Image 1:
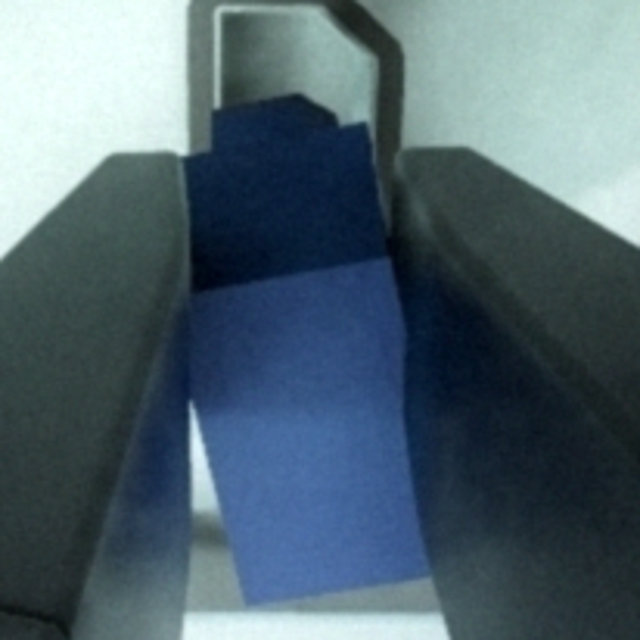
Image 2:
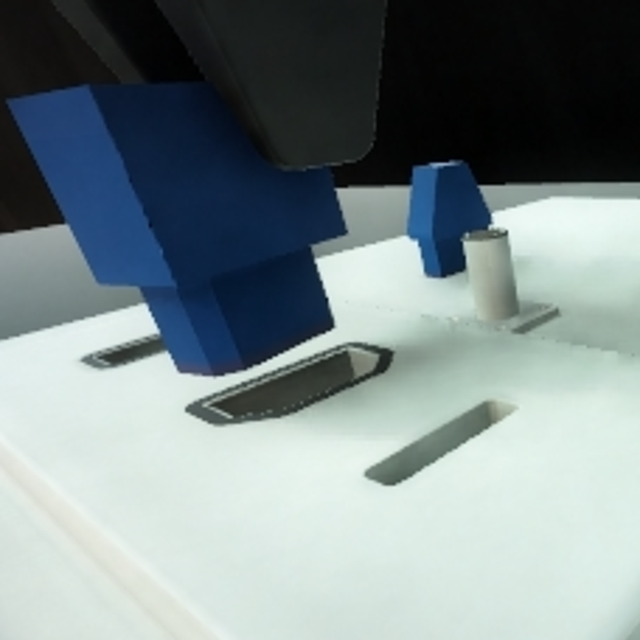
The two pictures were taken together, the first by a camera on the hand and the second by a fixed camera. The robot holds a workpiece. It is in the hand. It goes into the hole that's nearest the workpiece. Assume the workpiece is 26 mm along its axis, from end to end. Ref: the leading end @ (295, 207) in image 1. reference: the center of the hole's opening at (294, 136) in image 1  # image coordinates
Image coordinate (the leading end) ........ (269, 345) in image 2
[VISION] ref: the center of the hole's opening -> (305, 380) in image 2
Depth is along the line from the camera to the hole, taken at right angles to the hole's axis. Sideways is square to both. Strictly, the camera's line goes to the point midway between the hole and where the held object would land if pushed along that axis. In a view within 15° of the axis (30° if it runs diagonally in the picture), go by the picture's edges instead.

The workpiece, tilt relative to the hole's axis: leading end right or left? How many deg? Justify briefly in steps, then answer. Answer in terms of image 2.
Leading end at (269, 345)
20 mm back along its center line: (198, 159)
If it were straight, that would be at (202, 158)
The difference has a component of 4.5 px left
At about 11.54 px/mm, that's 4.5 / 11.54 = 0.4 mm
Its tail end leans asin(0.4 / 20) = 1° that way, so its leading end points right
Answer: Right, 1°
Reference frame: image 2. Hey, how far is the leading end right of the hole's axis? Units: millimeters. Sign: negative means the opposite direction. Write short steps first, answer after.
Leading end at (269, 345), hole at (305, 380)
Gap along the axis ≈ 5.5 mm
Pushed straight in, it lands at (284, 388)
Its miss has a component of 22.6 px left
Scale that way ≈ 9.19 px/mm
Offset = 22.6 / 9.19 = 2.5 mm
Answer: -2.5
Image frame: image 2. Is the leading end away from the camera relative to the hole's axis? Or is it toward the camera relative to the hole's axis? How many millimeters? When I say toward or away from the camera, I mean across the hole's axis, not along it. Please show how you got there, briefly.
Image 2: leading end at (269, 345), hole at (305, 380)
Image 1: leading end at (295, 207), hole at (294, 136)
Let g be the gap along the axis, d the offset away from image 2's camera, and s the offset to the right in image 2
s ≈ -2.5 mm
In image 2 it looks 4.8 mm out along the axis: 0.94 g + 0.34 d + 0.01 s = 4.8
In image 1 it looks -0.5 mm across the axis (right is positive): -0.86 d + 0.51 s = -0.5
Solving: g = 5.5 mm, d = -0.9 mm
Answer: Toward, 0.9 mm
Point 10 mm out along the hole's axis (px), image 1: (302, 204)
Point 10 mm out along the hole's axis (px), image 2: (278, 301)
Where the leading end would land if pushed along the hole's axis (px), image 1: (291, 170)
